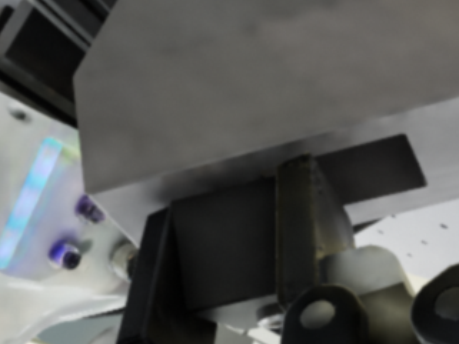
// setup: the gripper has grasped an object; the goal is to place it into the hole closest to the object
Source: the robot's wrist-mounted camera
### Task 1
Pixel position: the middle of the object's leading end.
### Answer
(253, 204)
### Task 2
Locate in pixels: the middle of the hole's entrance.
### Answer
(350, 179)
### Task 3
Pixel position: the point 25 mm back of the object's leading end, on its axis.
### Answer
(275, 311)
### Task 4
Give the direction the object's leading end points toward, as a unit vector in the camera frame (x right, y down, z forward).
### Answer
[-0.18, -0.90, 0.40]
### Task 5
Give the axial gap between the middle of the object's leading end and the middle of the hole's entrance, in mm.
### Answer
2.5 mm
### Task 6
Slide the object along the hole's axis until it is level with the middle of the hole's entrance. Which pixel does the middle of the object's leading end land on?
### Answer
(251, 195)
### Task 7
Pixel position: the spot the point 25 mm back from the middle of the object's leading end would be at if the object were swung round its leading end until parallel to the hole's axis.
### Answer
(276, 310)
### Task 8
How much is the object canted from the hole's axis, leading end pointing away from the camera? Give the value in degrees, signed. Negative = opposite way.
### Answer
0
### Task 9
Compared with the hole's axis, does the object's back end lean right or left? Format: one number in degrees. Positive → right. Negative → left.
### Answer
-1
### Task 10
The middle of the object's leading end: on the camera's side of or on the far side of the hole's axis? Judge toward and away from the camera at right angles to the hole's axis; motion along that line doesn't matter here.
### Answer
Camera's side
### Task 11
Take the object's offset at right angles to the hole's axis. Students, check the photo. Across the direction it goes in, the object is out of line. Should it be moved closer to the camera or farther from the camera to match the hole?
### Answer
Farther
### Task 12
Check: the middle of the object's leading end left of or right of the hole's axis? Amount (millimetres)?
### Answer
Left, 22.5 mm
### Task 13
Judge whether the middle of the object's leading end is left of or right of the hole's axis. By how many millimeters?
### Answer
Left, 22.5 mm
